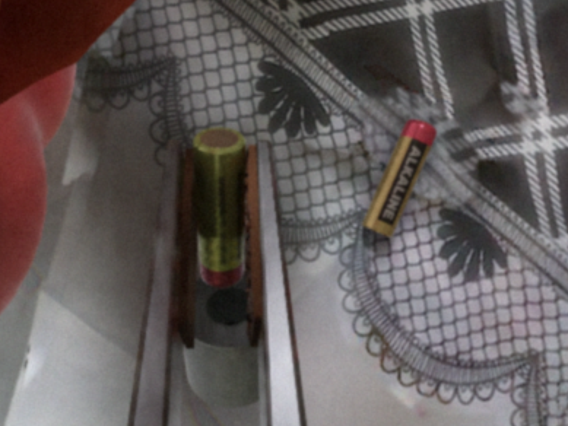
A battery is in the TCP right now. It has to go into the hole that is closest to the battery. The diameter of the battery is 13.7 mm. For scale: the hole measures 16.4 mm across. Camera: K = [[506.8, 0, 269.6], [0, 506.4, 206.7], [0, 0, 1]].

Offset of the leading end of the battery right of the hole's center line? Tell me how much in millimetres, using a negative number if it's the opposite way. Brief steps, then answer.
Leading end at (222, 277), hole at (230, 305)
Gap along the axis ≈ 14.7 mm
Pushed straight in, it lands at (224, 308)
Its miss has a component of 6.1 px left
Scale that way ≈ 2.98 px/mm
Offset = 6.1 / 2.98 = 2.0 mm
Answer: -2.0
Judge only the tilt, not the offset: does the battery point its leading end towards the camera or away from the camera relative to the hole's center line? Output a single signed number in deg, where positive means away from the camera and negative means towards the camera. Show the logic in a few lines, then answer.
If it were straight, the battery would be seen about 44° from end-on
It's seen about 46° from end-on
Its back end leans 46 - 44 = 2° away from the camera, so its leading end points towards the camera
Answer: -2
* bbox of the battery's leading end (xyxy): [203, 264, 241, 291]
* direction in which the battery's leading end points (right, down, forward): [-0.04, 0.80, 0.59]
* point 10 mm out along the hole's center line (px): (229, 285)
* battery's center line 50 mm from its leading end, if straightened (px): (214, 141)
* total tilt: 2°
